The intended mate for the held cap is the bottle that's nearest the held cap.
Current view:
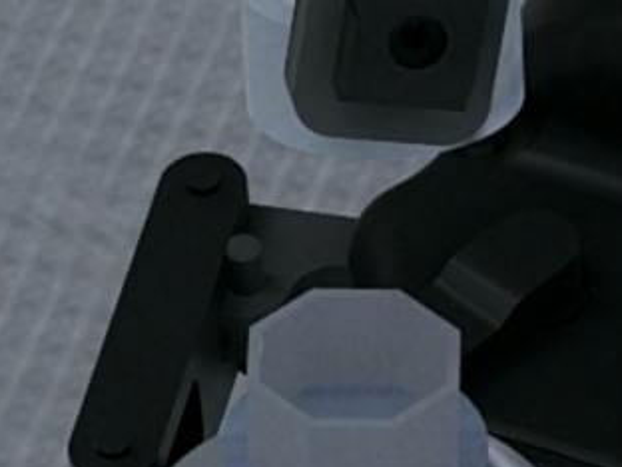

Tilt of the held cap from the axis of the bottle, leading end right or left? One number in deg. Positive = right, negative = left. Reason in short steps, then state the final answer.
Leading end at (385, 99)
10 mm back along its center line: (381, 18)
If it were straight, that would be at (386, 28)
The difference has a component of 4.9 px left
At about 8.92 px/mm, that's 4.9 / 8.92 = 0.5 mm
Its rear end leans asin(0.5 / 10) = 3° that way, so its leading end points right
Answer: 3
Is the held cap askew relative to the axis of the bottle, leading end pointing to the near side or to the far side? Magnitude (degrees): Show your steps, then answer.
If it were straight, the held cap would be seen about 52° from end-on
It's seen about 65° from end-on
Its rear end leans 65 - 52 = 13° to the far side, so its leading end points to the near side
Answer: 13 degrees to the near side
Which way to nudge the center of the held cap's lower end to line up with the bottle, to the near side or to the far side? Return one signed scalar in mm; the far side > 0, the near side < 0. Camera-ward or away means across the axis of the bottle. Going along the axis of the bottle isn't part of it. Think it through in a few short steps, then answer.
Leading end at (385, 99), bottle at (354, 356)
Gap along the axis ≈ 26.3 mm
Pushed straight on, it lands at (384, 278)
Its miss has a component of 77.8 px to the far side
Scale that way ≈ 5.57 px/mm
Offset = 77.8 / 5.57 = 14.0 mm
Answer: -14.0
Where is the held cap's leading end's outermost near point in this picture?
(383, 159)
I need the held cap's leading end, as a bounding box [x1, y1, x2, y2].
[247, 41, 523, 159]
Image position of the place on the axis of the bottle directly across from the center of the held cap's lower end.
(354, 175)
